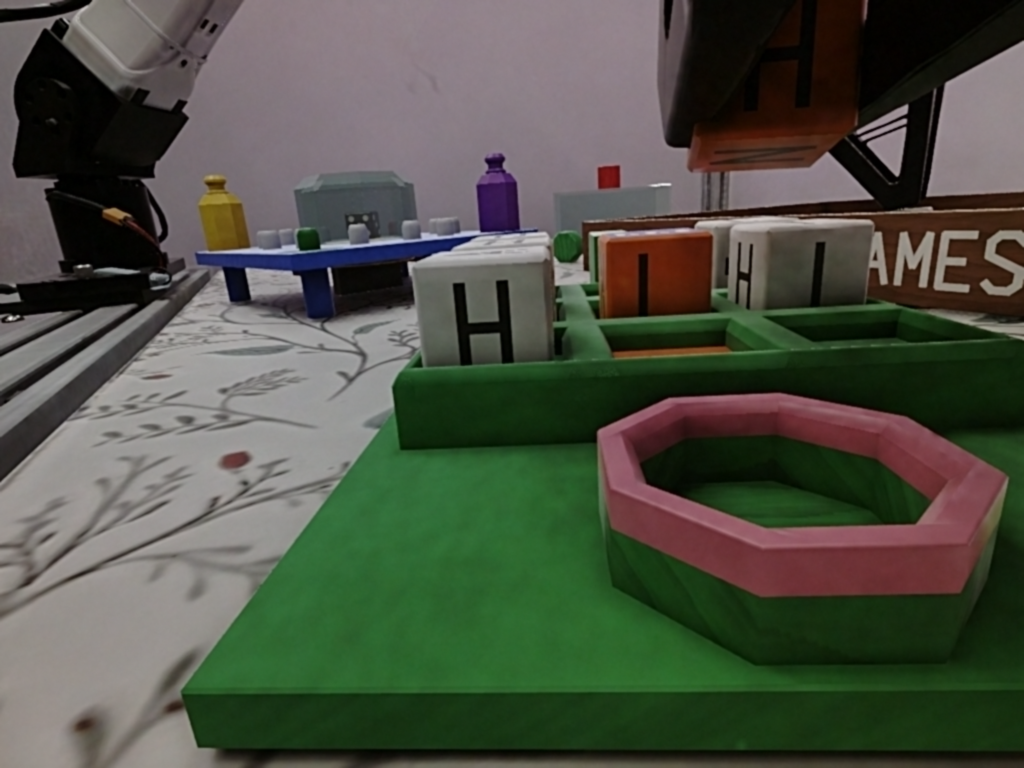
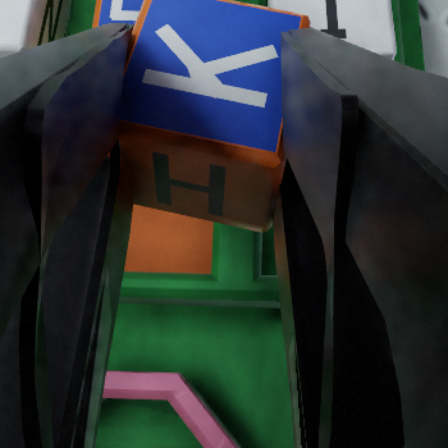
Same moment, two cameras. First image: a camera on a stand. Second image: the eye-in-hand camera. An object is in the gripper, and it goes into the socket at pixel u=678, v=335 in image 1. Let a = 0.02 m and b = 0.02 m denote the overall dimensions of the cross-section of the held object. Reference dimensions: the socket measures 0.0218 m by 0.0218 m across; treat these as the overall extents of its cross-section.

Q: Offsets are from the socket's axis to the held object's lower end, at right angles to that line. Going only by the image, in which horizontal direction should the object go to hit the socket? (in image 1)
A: Leftward
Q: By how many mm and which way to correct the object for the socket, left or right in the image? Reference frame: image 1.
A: 10.9 mm left
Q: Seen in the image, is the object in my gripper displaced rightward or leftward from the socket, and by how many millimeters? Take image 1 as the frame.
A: Rightward, 10.9 mm
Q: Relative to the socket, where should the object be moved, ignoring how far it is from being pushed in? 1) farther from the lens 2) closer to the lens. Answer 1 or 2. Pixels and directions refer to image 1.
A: 2
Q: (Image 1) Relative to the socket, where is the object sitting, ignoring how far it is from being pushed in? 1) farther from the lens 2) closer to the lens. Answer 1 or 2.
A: 1
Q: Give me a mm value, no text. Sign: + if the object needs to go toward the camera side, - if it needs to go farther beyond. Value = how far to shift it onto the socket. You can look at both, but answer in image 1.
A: 4.2
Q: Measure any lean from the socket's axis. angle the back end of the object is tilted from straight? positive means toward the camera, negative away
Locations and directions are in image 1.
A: -11°
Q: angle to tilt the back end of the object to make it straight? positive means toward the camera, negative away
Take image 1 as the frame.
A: +11°
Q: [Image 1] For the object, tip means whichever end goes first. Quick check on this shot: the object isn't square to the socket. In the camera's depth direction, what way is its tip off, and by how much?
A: Toward the camera, 11°
